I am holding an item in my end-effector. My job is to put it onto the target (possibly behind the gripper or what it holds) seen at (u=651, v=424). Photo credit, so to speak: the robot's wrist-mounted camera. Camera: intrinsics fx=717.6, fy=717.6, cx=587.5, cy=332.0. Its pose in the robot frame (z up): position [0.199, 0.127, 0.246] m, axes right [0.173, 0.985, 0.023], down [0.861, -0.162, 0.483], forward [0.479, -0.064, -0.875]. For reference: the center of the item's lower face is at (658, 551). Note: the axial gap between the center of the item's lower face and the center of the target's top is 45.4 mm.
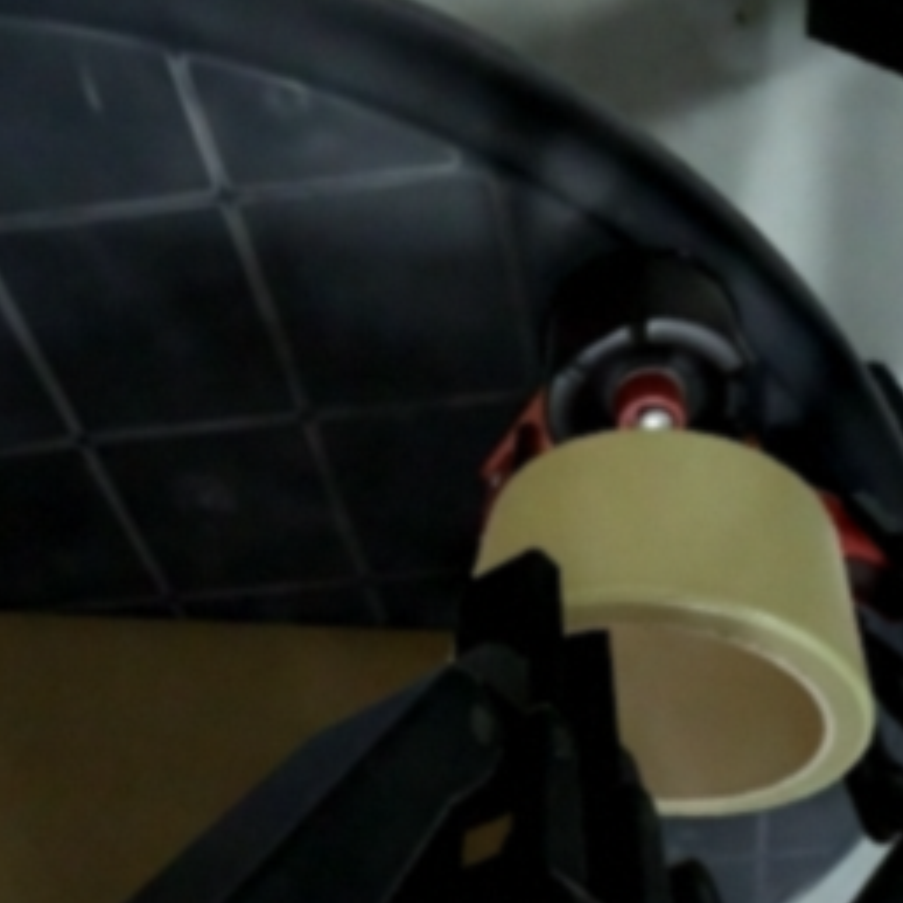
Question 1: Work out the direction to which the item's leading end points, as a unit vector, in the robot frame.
[-0.09, 0.15, -0.99]
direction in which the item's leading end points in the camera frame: [0.11, -0.57, 0.81]
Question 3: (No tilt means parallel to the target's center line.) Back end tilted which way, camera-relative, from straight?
Away from the camera.
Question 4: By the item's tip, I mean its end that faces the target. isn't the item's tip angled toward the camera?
yes
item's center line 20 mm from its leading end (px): (656, 614)
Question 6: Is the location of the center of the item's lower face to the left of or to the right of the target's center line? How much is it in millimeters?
3.9 mm left
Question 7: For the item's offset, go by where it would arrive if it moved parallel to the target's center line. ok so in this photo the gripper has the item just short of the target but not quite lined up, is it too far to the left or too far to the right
too far to the left
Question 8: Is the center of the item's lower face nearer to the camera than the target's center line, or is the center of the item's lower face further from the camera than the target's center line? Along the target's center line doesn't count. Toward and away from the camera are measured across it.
further
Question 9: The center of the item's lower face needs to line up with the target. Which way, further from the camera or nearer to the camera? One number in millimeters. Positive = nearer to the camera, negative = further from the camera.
11.2
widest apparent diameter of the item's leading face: 347 px
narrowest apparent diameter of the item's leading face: 223 px
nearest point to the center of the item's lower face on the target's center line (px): (667, 521)
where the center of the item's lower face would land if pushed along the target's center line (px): (644, 452)
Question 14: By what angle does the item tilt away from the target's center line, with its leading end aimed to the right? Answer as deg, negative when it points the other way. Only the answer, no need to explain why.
9
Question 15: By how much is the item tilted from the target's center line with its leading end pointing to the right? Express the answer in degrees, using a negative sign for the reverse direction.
9
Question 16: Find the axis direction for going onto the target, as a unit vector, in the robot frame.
[0.00, 0.00, -1.00]
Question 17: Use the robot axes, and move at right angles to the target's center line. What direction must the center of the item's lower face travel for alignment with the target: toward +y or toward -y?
+y
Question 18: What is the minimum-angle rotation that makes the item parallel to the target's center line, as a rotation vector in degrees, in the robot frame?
[-9, -5, 0]
